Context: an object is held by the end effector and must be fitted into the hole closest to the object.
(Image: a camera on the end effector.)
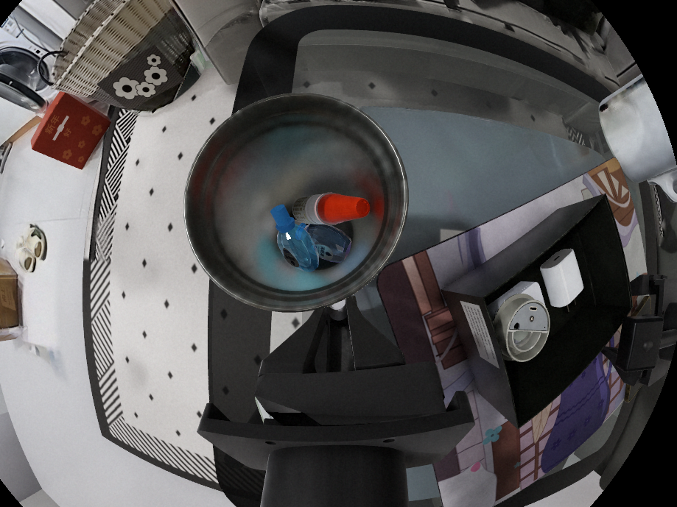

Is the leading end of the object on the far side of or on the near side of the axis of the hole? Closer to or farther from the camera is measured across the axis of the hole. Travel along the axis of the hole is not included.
Far side
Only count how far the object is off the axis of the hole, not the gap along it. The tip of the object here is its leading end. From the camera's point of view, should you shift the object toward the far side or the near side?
The near side
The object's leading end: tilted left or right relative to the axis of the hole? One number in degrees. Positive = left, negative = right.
-1
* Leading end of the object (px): (339, 311)
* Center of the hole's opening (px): (340, 316)
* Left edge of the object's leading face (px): (329, 313)
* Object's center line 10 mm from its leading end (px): (337, 304)
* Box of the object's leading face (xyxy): [329, 302, 349, 320]
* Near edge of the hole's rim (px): (342, 327)
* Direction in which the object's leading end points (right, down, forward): [0.21, 0.61, 0.77]
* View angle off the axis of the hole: 24 deg
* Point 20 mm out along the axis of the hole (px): (337, 304)
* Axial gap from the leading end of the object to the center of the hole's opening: 4.2 mm
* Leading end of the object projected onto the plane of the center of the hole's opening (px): (339, 313)
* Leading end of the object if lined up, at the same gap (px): (340, 314)
